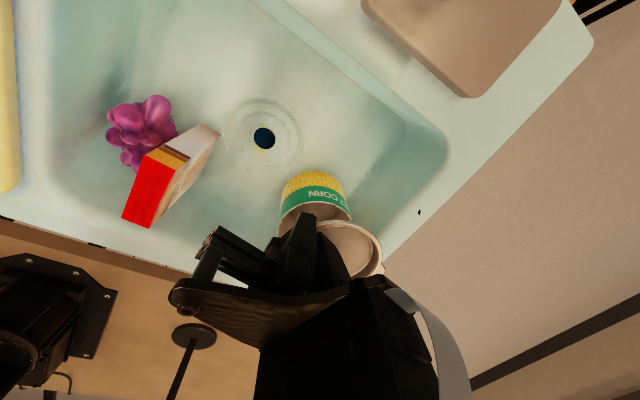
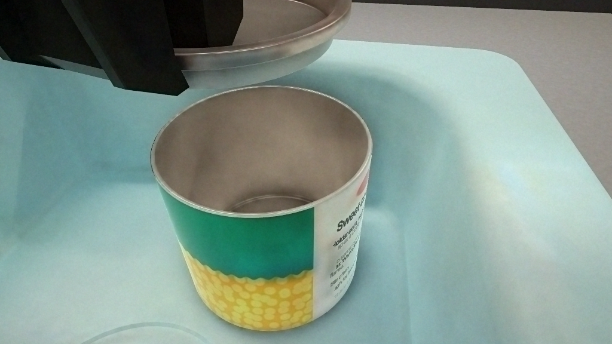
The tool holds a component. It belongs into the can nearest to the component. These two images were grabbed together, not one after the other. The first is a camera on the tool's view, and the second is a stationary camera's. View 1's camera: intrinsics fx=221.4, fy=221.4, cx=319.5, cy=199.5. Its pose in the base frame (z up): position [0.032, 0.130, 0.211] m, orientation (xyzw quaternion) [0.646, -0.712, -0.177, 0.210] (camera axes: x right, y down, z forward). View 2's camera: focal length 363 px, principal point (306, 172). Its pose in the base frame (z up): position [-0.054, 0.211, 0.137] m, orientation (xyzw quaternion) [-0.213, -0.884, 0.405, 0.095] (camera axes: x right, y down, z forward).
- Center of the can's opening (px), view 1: (315, 234)
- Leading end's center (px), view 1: (332, 252)
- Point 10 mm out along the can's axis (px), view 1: (316, 242)
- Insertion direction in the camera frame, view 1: [-0.07, -0.52, 0.85]
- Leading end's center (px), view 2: (224, 35)
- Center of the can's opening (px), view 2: (263, 136)
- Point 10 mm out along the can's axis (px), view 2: (260, 104)
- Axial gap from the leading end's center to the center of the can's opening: 25.0 mm
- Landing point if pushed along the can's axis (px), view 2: (237, 121)
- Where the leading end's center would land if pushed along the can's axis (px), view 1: (328, 228)
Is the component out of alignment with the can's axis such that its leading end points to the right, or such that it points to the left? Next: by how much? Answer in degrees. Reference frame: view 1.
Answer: Right, 0.6 degrees
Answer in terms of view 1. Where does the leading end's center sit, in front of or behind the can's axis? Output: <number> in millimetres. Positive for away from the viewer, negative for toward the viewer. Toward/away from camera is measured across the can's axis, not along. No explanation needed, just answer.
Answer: -3.9
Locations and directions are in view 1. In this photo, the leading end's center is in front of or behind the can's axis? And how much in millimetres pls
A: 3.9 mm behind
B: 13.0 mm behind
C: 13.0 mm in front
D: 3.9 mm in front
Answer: D
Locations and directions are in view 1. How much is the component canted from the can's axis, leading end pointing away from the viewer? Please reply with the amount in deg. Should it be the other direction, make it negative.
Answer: +0.5
